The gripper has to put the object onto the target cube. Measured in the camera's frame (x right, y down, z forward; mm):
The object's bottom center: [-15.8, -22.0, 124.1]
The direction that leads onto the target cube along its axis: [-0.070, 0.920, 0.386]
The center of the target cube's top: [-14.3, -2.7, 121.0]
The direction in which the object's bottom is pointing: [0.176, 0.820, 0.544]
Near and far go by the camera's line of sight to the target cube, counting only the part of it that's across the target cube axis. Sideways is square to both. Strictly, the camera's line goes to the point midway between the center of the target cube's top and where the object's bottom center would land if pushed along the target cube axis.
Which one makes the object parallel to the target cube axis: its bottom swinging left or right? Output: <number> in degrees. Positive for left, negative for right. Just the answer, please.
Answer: 15
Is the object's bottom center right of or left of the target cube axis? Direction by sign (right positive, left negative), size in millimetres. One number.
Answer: -1.6
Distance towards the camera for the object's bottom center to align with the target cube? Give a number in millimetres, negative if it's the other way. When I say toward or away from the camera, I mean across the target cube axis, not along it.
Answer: 10.5
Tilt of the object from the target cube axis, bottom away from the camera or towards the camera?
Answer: Away
